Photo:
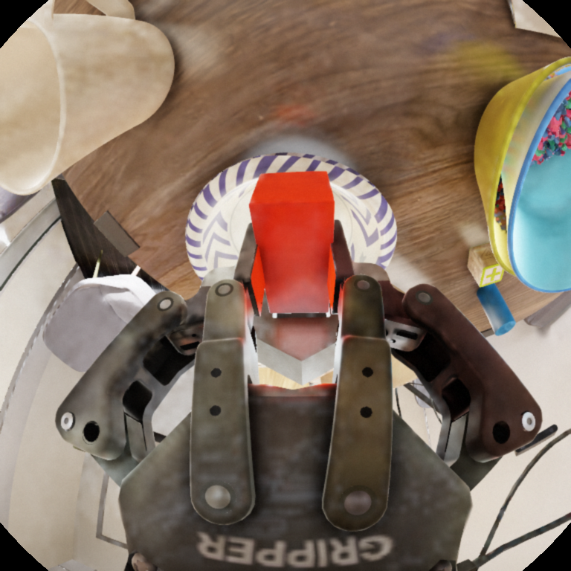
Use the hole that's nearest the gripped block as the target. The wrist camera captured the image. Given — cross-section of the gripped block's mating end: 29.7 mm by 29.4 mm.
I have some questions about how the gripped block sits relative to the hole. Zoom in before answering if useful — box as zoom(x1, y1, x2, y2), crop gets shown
zoom(180, 110, 420, 350)
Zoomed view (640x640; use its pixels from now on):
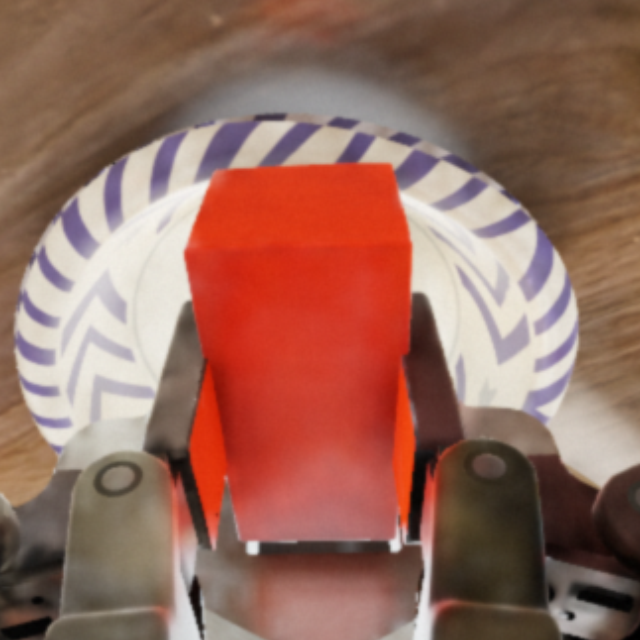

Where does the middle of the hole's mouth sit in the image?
[322, 494]

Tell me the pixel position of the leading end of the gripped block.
[317, 484]

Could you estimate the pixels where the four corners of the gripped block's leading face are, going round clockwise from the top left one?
[250, 435], [388, 433], [396, 542], [236, 543]

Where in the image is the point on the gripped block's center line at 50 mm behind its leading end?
[303, 259]

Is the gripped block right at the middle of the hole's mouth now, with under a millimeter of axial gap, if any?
no

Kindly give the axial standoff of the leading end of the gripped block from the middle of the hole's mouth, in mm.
6 mm

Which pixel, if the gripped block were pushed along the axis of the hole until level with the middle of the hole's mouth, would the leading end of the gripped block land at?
[318, 504]

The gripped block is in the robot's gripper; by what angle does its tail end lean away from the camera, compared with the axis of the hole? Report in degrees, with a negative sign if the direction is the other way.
1.2

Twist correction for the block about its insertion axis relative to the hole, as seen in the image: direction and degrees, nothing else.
counterclockwise 1.6°

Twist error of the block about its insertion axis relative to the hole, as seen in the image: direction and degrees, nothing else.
clockwise 1.6°

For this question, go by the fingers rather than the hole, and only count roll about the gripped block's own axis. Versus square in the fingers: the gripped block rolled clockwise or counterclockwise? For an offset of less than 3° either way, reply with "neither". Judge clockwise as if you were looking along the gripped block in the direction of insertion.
neither

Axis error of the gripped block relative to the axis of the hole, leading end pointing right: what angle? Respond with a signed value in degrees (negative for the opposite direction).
0.6

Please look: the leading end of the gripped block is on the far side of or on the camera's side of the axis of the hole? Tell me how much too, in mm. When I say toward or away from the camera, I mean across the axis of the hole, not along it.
camera's side, 3 mm

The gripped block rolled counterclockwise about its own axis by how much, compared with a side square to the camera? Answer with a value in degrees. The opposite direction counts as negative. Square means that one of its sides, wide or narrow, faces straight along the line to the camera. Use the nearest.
-3.7
